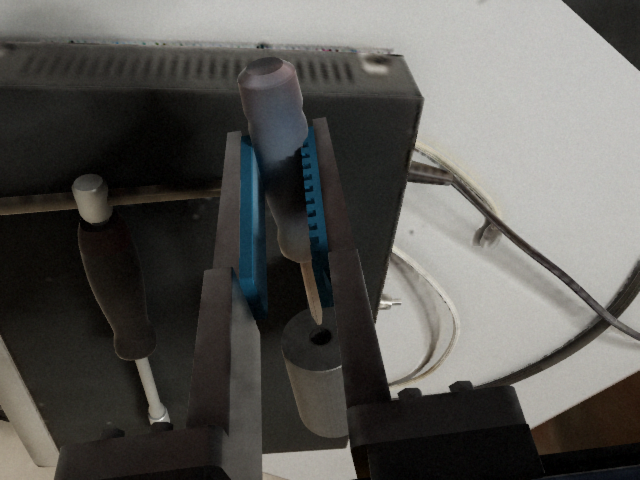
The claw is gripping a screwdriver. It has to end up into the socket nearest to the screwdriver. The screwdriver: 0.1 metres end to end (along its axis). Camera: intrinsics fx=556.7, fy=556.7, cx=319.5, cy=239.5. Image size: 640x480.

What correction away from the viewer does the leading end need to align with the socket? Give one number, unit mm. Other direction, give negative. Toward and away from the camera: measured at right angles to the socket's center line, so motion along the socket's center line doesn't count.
-2.3

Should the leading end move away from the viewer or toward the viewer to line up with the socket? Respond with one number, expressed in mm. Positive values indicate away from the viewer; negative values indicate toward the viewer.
-2.3

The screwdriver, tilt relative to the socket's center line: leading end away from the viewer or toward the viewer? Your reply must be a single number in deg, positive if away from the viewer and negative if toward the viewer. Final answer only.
+1

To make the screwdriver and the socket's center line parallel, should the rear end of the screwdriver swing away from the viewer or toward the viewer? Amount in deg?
away, 1°

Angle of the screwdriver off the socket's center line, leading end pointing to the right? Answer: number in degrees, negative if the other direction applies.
+1

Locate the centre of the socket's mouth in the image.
(321, 336)

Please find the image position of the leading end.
(319, 323)

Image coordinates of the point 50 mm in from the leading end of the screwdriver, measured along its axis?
(296, 221)

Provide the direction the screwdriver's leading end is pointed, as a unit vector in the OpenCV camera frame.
[0.13, 0.71, 0.69]

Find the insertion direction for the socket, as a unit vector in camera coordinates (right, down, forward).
[0.12, 0.73, 0.67]

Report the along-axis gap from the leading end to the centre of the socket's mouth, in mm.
4.7 mm

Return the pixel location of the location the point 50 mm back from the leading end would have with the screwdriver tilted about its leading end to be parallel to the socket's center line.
(299, 218)

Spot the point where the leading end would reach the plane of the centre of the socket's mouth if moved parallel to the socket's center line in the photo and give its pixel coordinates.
(320, 331)
